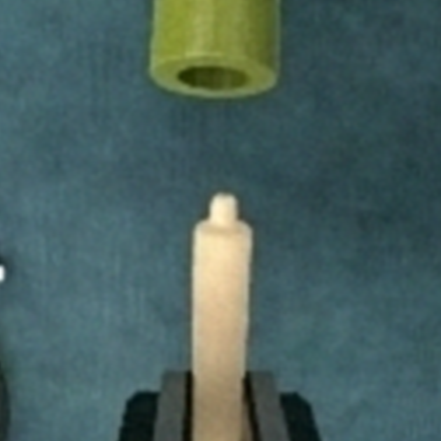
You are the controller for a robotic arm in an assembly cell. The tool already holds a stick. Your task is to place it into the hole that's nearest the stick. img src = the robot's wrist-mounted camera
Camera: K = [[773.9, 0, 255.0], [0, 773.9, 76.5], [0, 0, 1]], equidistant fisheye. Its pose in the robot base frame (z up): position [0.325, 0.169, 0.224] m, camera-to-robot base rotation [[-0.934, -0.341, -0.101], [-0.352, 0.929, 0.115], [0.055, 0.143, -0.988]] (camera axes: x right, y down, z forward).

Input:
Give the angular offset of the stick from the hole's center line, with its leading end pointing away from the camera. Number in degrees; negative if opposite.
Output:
-29
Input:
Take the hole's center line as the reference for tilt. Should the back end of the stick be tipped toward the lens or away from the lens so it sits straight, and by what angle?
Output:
Toward the lens, 29°
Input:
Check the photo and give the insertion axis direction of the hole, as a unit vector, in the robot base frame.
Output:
[0.26, -0.85, -0.45]
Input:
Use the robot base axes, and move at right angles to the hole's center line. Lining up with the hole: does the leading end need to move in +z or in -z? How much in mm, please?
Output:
Unclear from this view: somewhere between 13.0 mm -z and 2.0 mm -z. I'd look again from closer, or from another side.
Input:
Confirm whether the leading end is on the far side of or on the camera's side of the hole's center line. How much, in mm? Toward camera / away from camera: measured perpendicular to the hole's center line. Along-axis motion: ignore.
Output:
Can't tell exactly from this view: somewhere between 14.0 mm to the camera's side and 4.0 mm to the camera's side. A closer look or another angle would help.
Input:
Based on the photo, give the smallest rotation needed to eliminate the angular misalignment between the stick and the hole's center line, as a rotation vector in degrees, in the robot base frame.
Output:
[27, 9, -1]
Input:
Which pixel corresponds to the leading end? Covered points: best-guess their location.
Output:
(224, 196)
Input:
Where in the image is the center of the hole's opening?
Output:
(213, 78)
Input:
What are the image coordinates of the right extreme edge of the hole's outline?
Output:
(251, 80)
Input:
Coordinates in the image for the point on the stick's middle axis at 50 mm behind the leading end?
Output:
(217, 413)
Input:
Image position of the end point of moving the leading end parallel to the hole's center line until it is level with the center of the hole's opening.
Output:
(229, 70)
